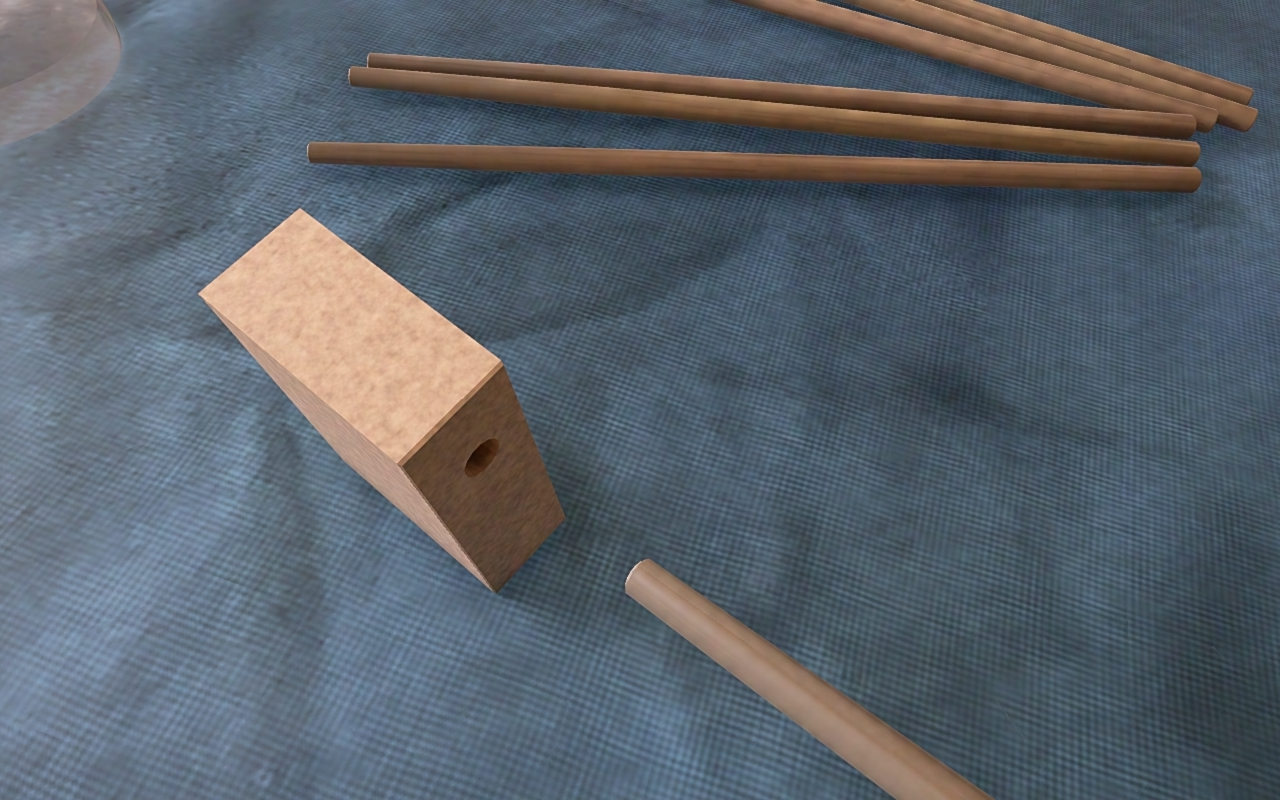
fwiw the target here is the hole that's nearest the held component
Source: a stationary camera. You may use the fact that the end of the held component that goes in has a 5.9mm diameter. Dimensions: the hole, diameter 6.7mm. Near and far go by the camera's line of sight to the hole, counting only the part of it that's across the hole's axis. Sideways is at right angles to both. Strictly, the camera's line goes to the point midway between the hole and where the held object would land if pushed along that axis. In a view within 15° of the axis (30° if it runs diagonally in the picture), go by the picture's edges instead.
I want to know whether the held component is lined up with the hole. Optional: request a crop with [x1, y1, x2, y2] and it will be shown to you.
[350, 290, 860, 800]
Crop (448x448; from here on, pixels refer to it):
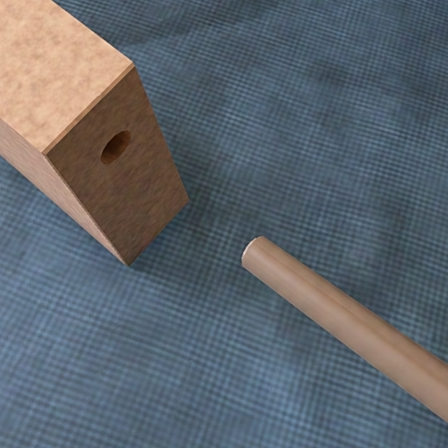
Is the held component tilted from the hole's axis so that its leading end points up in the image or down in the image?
down
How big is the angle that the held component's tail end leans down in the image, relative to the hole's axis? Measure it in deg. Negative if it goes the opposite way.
-3
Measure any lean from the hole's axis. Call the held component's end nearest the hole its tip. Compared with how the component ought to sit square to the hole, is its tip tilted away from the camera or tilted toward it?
Away from the camera
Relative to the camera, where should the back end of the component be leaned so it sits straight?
Away from the camera
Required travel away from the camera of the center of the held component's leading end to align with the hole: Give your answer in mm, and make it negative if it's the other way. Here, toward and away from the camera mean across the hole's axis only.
6.3
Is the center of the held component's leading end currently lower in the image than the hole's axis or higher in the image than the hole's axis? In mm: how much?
higher, 0.9 mm
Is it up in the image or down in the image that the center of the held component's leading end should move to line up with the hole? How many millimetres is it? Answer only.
down, 0.9 mm
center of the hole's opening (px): [115, 147]
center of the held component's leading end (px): [250, 249]
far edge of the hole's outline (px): [122, 153]
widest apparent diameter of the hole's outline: 42 px
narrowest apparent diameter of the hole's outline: 18 px
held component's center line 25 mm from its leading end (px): [400, 358]
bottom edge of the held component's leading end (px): [239, 264]
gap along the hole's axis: 29.3 mm
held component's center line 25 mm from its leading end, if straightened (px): [395, 367]
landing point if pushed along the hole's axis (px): [105, 131]
